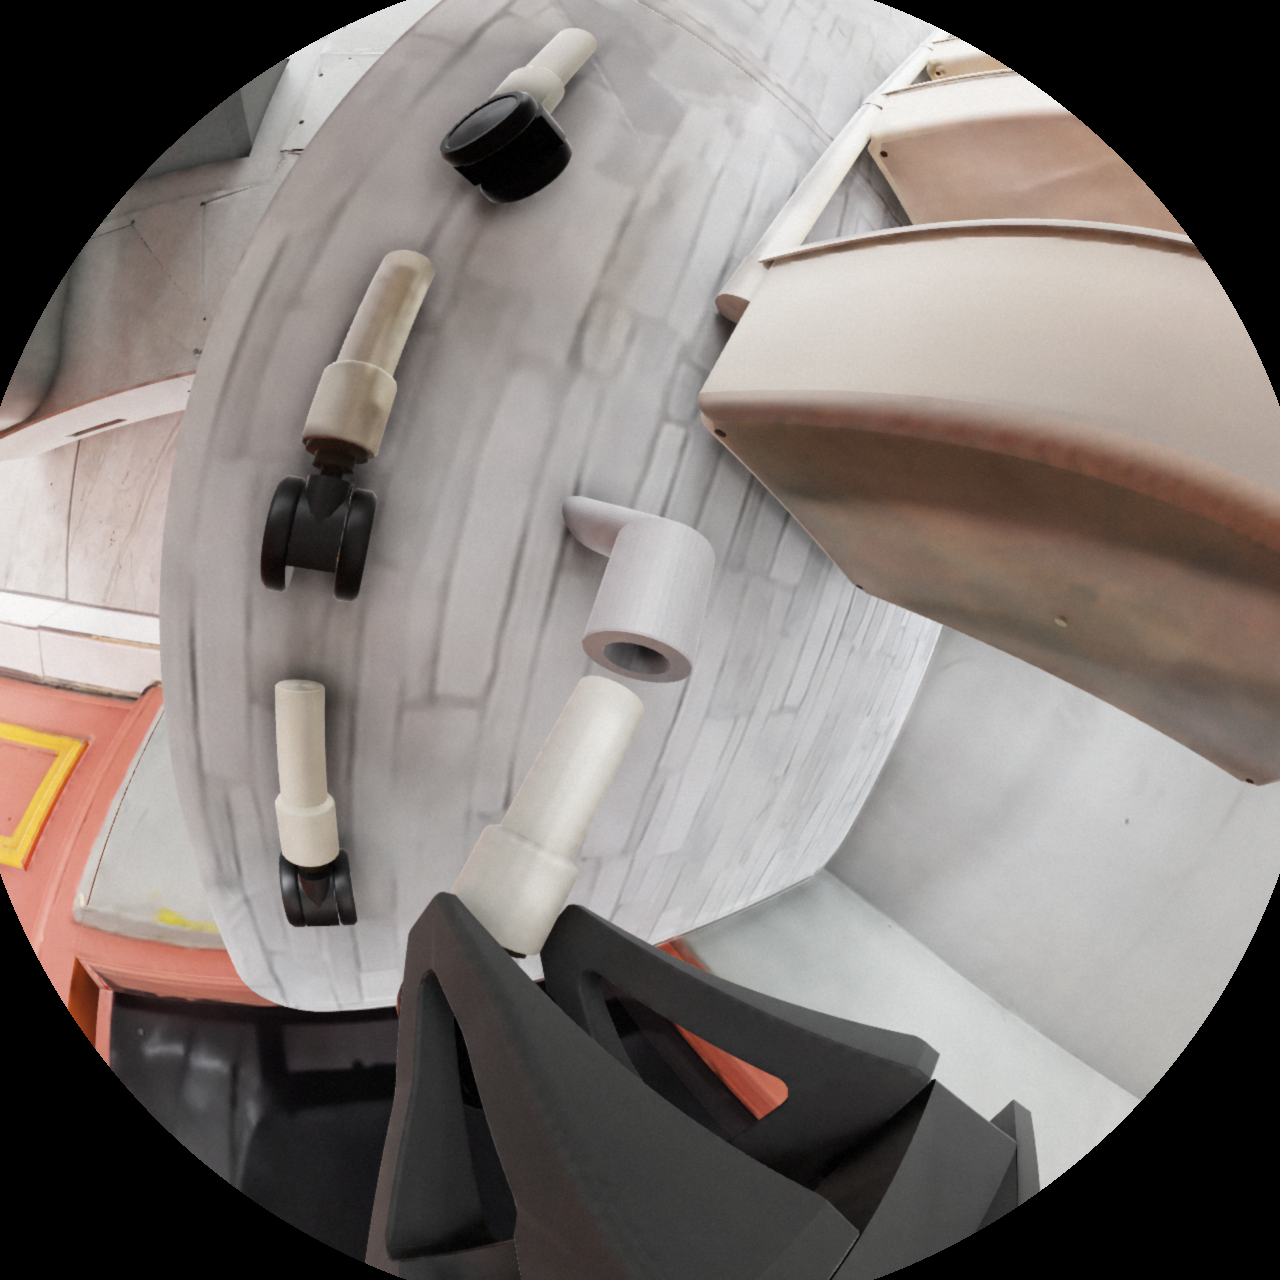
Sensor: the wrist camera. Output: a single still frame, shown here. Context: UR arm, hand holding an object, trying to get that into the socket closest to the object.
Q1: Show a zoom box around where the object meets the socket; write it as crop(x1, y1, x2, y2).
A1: crop(360, 440, 840, 920)
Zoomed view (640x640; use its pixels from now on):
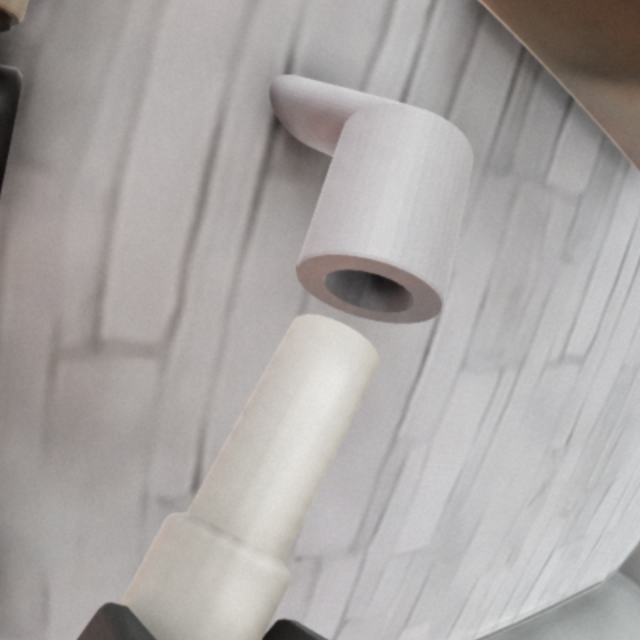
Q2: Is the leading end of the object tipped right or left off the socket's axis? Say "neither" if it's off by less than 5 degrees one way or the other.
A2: Right
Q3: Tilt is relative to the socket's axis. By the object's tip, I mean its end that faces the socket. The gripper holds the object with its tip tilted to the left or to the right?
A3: The tip is tilted to the right.
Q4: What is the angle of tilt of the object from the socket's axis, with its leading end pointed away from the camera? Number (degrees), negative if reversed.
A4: 5
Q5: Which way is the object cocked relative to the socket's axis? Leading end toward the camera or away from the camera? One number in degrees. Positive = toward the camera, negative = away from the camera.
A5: -5
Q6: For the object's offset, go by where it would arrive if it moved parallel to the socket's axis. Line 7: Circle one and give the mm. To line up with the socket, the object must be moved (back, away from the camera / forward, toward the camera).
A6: Back, away from the camera, 4.4 mm
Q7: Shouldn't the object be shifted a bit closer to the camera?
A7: No
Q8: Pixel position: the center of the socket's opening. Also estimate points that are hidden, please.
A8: (368, 292)
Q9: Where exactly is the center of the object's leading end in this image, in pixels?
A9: (337, 341)
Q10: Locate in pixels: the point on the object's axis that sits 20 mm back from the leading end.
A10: (281, 447)
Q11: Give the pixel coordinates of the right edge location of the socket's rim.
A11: (413, 304)
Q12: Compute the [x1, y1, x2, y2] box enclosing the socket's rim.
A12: [323, 269, 413, 312]
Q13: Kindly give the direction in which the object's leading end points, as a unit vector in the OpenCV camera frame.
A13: [0.40, -0.77, 0.50]
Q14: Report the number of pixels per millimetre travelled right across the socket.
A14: 5.6
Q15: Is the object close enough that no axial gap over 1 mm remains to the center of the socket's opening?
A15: No
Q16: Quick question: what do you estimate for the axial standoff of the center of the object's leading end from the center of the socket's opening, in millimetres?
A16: 11.7 mm
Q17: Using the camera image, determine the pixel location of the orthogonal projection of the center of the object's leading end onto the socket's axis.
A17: (352, 353)
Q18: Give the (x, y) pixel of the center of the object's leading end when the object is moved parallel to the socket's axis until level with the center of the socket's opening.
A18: (354, 278)
